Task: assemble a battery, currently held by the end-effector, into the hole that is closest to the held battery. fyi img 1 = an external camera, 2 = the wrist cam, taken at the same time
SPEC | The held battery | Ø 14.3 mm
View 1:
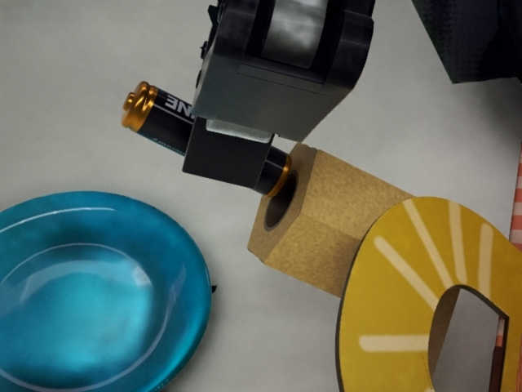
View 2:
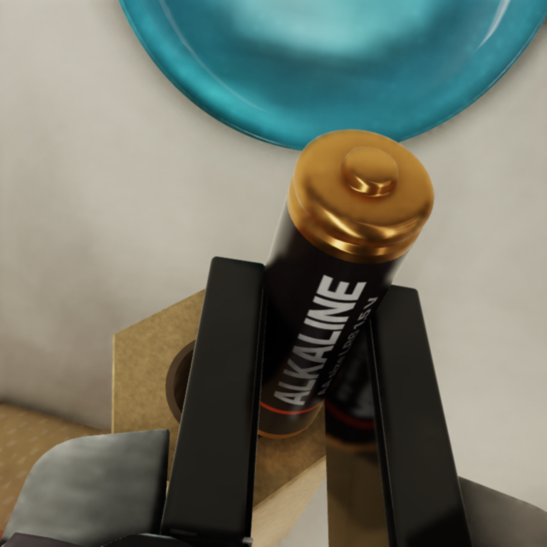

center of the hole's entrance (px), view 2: [228, 385]
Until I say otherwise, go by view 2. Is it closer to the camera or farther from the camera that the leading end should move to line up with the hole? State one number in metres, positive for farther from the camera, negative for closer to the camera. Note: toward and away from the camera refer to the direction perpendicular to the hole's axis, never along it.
0.000
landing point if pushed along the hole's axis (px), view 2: [272, 401]
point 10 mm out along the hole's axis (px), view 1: [250, 186]
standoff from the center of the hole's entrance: 0.002 m
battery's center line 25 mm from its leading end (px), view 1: [205, 139]
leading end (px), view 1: [280, 177]
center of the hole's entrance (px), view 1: [280, 200]
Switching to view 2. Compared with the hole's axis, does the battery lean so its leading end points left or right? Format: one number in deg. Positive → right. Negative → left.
-1
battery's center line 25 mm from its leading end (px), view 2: [311, 309]
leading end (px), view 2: [274, 397]
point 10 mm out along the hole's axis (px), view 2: [235, 354]
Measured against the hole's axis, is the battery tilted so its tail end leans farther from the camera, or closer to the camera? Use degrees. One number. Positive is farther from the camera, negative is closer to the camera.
0
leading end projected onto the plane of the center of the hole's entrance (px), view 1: [285, 179]
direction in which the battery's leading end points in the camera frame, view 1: [0.86, 0.42, 0.28]
